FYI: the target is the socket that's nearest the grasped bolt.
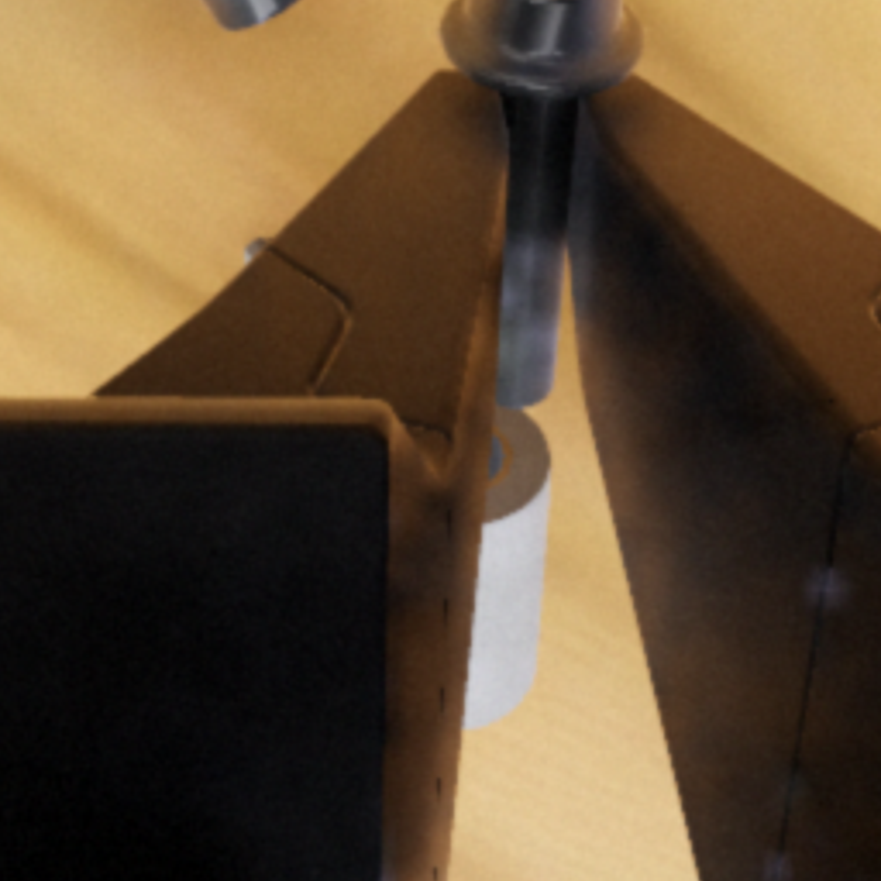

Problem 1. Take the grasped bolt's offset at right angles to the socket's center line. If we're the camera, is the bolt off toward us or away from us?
toward us

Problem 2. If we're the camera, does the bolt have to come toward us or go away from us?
away from us

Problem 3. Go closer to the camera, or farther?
Farther.

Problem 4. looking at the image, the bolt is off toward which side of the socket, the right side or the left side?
the right side
